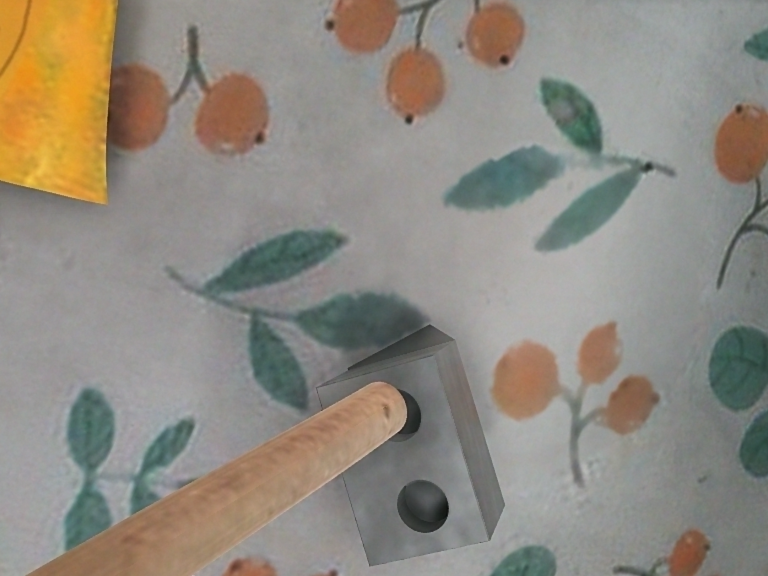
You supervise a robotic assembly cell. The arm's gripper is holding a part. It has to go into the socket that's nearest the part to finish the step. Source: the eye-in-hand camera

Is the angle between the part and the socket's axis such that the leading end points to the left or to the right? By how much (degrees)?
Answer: Right, 12 degrees
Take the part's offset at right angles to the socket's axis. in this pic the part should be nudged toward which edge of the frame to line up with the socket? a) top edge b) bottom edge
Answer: b
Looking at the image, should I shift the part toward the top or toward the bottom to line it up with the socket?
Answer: Shift it toward the bottom of the image.
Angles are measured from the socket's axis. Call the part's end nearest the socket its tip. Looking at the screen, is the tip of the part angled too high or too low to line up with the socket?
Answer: Too high
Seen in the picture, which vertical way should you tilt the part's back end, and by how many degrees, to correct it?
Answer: Up, 6°
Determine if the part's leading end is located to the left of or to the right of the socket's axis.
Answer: Right
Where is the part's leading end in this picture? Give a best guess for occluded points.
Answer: (383, 407)
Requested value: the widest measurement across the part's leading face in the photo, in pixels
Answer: 55 px
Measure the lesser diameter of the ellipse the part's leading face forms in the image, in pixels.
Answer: 46 px
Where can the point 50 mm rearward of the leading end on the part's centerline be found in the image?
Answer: (283, 472)
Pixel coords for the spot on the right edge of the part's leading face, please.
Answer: (408, 410)
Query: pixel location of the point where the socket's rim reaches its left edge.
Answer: (369, 414)
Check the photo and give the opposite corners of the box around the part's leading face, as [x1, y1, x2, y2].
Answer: [359, 381, 408, 434]
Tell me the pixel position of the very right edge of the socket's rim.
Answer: (421, 416)
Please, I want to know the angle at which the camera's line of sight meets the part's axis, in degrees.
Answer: 32 degrees
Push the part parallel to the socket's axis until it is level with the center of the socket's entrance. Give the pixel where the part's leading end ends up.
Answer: (399, 395)
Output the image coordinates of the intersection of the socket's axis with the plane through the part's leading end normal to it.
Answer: (379, 428)
